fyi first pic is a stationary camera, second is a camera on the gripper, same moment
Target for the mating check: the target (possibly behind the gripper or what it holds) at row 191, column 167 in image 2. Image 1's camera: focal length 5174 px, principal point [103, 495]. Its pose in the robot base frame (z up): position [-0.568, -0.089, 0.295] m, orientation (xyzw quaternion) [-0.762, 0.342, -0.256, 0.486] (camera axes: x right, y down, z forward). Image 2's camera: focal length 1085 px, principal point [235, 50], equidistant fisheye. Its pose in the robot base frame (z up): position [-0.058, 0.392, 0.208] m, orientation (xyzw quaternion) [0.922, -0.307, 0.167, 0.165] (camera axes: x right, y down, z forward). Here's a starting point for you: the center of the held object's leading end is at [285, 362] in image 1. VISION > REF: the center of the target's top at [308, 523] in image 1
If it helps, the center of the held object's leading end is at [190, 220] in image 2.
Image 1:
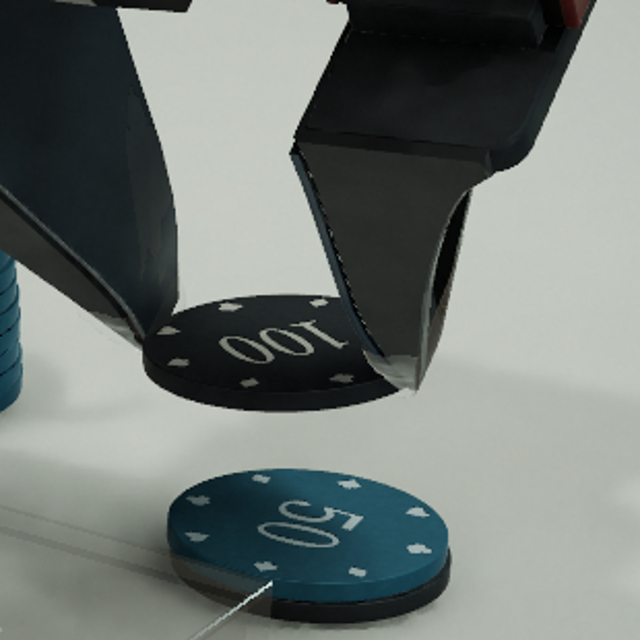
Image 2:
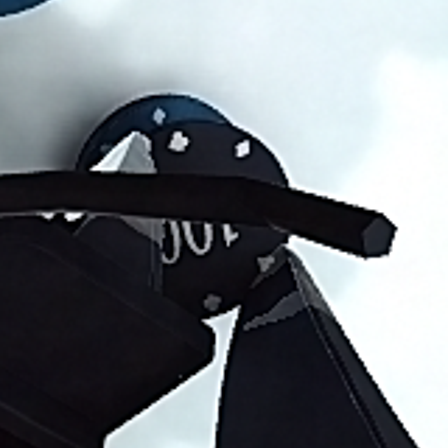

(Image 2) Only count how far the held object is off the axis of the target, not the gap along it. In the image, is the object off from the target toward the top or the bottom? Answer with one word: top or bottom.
top

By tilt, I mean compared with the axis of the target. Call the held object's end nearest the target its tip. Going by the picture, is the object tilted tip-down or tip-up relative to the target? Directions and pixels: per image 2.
tip-down

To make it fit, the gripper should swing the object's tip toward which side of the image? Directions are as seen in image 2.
Left

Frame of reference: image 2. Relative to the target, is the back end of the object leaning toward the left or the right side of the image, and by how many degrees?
Toward the left side, 4 degrees
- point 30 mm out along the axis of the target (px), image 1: [324, 319]
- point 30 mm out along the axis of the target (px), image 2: [227, 244]
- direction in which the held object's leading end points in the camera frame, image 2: [-0.34, -0.16, 0.93]
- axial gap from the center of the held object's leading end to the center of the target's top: 2.30 cm
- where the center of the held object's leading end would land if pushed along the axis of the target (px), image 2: [148, 181]
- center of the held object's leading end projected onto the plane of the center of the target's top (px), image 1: [273, 517]

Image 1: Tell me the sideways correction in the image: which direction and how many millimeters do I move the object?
Right, 4.9 mm

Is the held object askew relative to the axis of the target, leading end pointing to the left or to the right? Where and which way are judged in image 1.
right
